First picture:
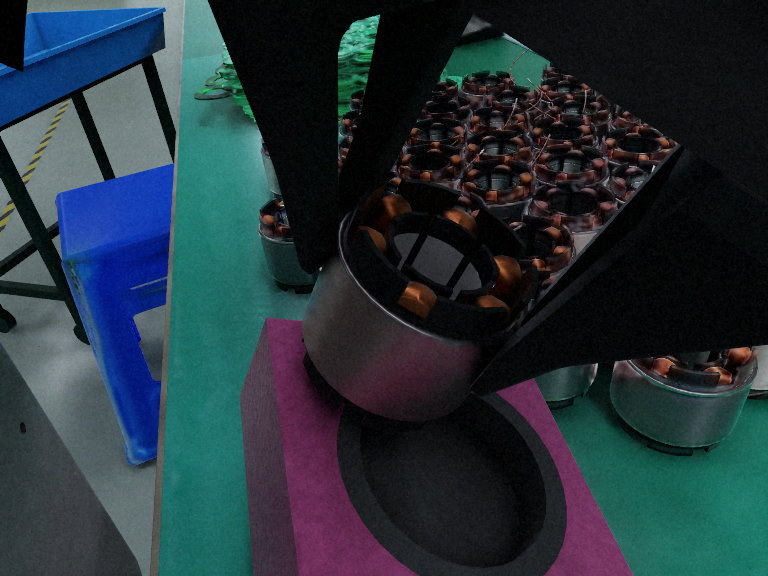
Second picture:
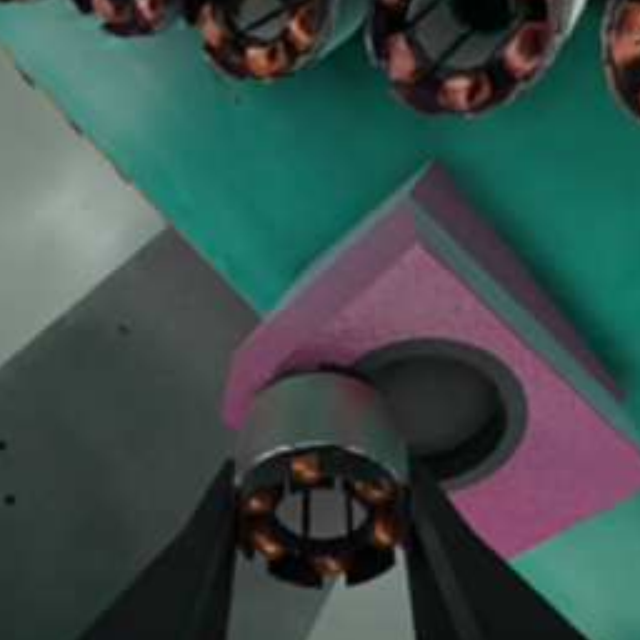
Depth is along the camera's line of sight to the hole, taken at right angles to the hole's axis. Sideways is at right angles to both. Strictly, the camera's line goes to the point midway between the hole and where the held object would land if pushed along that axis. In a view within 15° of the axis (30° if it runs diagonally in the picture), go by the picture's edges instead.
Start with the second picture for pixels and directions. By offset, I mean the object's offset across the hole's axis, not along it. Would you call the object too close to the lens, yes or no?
Yes
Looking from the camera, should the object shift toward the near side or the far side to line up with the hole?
Far side
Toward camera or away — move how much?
8.7 mm away from the camera.
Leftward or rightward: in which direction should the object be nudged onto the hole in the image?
Rightward
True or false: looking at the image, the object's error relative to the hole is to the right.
False
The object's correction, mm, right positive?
28.5 mm
